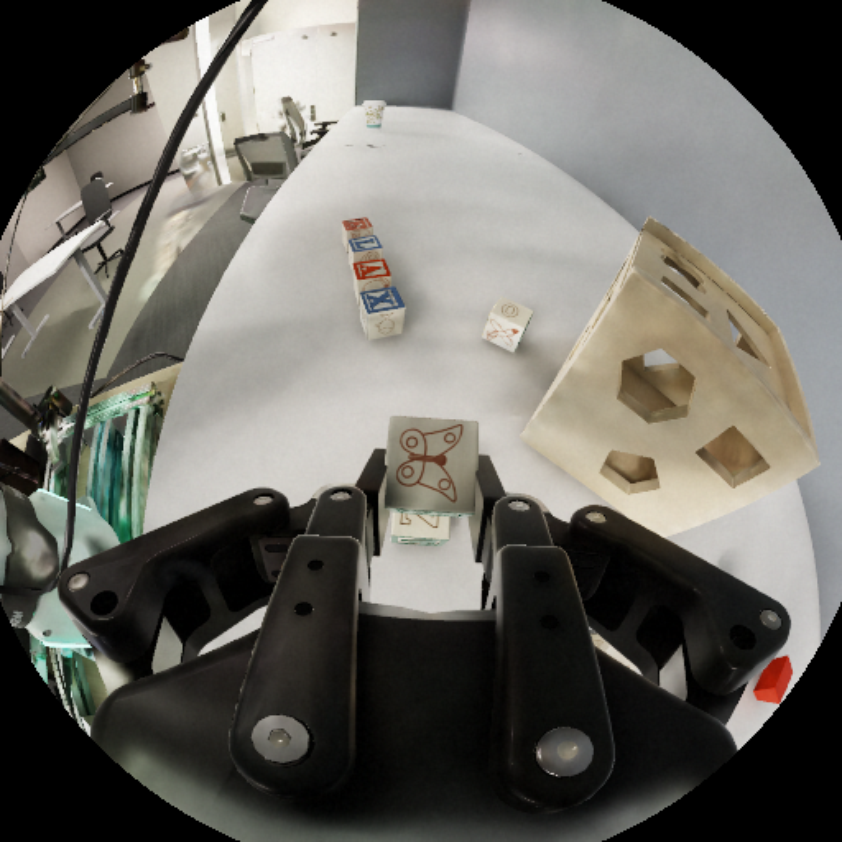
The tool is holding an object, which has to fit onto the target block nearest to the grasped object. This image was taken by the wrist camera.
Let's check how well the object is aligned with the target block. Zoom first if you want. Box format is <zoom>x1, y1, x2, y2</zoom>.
<zoom>330, 400, 520, 590</zoom>
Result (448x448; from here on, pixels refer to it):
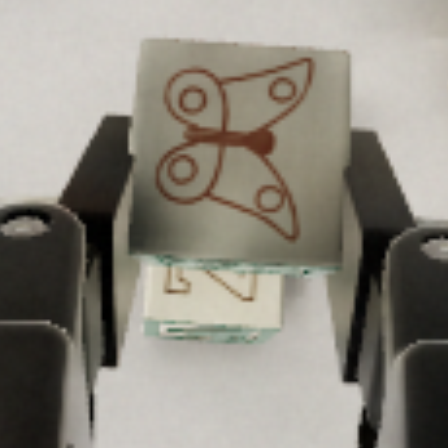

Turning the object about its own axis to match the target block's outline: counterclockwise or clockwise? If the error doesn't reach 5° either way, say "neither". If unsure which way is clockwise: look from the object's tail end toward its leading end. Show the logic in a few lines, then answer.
Across its leading end, its midline runs from (152, 178) to (325, 189)
Matched to the target block, that would run from (152, 179) to (325, 189)
So it's rolled about 0°
=> neither

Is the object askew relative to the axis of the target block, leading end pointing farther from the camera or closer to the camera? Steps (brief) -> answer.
Leading end at (238, 184)
30 mm back along its center line: (241, 148)
If it were straight, that would be at (263, 112)
The difference has a component of 39.3 px closer to the camera
At about 6.78 px/mm, that's 39.3 / 6.78 = 5.8 mm
Its tail end leans asin(5.8 / 30) = 11° that way, so its leading end points farther from the camera
=> farther

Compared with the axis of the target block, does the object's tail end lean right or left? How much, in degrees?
left, 2°

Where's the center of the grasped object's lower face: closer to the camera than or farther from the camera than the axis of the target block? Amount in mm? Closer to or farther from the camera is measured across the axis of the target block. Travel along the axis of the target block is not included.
farther, 3.9 mm

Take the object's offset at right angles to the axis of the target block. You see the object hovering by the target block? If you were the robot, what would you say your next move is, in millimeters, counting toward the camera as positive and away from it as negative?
+3.9 mm

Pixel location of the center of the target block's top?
(217, 256)

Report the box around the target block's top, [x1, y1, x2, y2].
[141, 183, 288, 330]

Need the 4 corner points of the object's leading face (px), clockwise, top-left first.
(160, 94), (328, 104), (321, 277), (144, 266)

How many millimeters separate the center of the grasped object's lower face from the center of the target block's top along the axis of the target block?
Can't tell exactly from nearly end-on: roughly 30 to 47 mm. A look from the side would help.

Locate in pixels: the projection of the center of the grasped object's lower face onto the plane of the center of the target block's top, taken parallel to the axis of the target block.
(219, 238)

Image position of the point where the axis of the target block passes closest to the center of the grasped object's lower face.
(236, 206)
